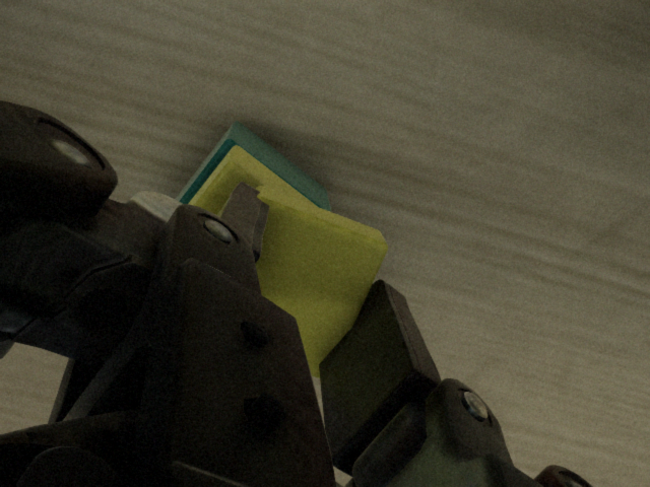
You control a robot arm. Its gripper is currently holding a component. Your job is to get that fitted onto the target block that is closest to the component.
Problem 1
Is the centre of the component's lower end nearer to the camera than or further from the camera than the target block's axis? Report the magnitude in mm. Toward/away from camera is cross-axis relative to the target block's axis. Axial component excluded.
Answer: Further, 2.2 mm
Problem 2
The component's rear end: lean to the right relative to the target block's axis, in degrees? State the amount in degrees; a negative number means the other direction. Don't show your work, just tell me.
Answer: 0
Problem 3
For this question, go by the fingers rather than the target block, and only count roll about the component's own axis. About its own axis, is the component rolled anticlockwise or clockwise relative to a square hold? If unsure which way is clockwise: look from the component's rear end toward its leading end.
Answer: Anticlockwise
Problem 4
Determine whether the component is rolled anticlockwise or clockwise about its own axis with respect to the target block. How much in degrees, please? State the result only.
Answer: Anticlockwise, 17°
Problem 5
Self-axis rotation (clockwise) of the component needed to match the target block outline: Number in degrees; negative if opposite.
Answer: 17
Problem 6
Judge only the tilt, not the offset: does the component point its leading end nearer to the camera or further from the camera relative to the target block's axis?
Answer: Further
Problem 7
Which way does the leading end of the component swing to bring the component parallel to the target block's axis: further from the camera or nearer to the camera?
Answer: Nearer
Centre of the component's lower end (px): x=292, y=274
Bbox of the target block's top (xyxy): [138, 159, 335, 343]
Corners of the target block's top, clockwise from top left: x=229, y=159, x=335, y=240, x=244, y=343, x=138, y=274
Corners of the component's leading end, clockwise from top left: x=257, y=182, x=382, y=230, x=324, y=357, x=206, y=318
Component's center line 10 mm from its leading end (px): x=293, y=292
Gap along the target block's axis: 1.9 mm
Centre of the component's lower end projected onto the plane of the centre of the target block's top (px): x=292, y=271
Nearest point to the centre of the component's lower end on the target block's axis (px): x=236, y=261
